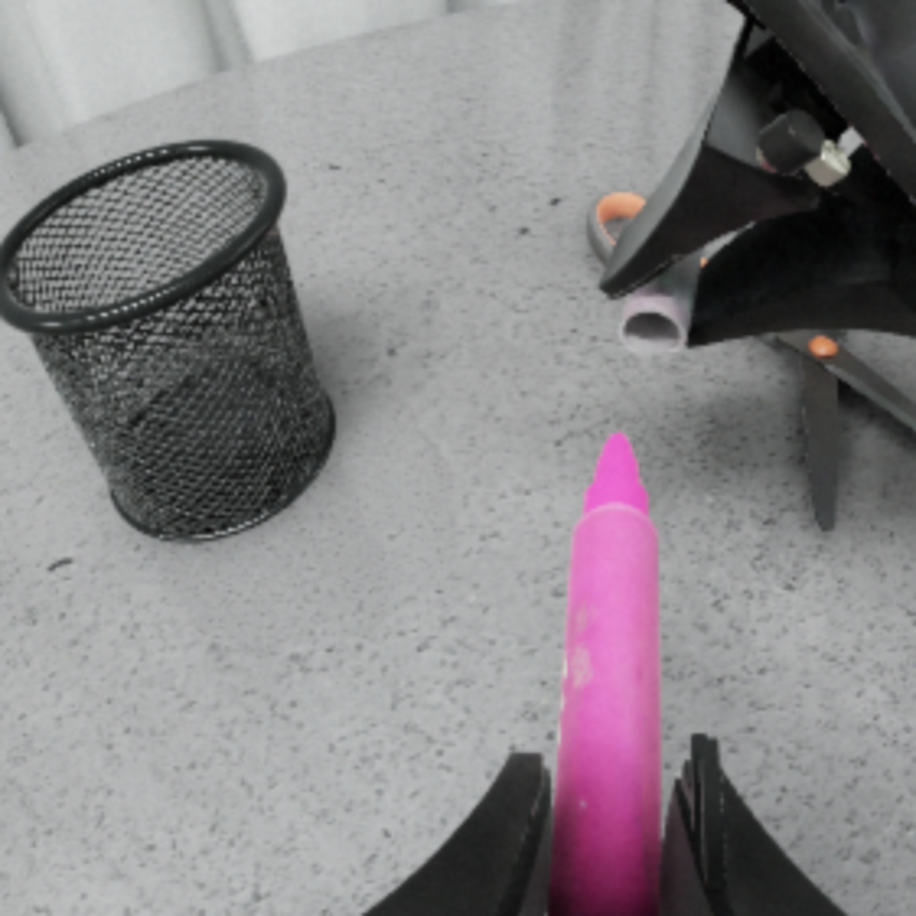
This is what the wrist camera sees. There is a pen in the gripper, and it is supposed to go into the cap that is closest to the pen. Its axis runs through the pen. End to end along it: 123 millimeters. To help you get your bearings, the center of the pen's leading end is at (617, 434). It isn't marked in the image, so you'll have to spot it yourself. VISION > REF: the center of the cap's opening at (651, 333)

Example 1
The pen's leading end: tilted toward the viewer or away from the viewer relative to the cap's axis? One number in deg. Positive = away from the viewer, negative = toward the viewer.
+7.6
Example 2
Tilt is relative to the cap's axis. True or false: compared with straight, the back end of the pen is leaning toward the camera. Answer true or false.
true
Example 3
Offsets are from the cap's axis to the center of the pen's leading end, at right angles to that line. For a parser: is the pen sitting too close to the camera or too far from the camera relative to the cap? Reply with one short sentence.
It is too close to the camera.
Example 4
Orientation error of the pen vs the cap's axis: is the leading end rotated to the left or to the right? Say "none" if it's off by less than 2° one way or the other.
Left
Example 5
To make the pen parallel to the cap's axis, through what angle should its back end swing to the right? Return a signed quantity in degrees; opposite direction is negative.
-7.7
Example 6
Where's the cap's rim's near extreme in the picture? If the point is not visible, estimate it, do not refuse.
(656, 312)
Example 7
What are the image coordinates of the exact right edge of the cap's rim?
(680, 339)
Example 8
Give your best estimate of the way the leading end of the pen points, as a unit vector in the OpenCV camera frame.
[0.03, -0.80, 0.61]
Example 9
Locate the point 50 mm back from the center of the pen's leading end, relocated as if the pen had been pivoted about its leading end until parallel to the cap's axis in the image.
(565, 667)
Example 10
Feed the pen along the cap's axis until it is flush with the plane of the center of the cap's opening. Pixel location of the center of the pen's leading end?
(644, 318)
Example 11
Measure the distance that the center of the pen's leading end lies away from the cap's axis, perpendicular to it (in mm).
4.5 mm
